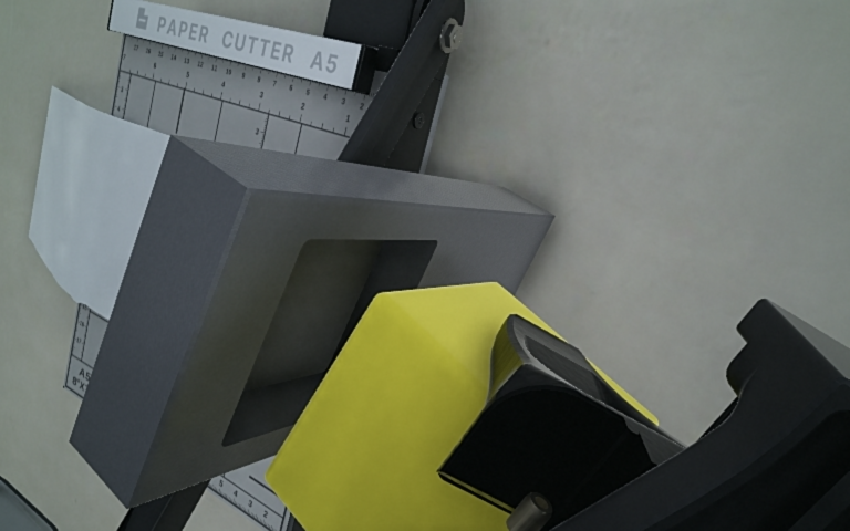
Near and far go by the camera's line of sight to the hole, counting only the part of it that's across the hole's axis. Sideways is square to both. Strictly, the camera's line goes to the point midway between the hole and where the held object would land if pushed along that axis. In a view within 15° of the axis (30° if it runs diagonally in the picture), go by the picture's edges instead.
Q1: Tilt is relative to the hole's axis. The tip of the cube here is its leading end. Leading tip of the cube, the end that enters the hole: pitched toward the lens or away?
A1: Toward the lens

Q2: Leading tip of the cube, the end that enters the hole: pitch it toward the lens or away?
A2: Away

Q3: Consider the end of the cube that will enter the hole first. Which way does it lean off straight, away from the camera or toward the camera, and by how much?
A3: Toward the camera, 4°

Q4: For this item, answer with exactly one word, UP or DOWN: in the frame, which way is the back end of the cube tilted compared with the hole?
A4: DOWN
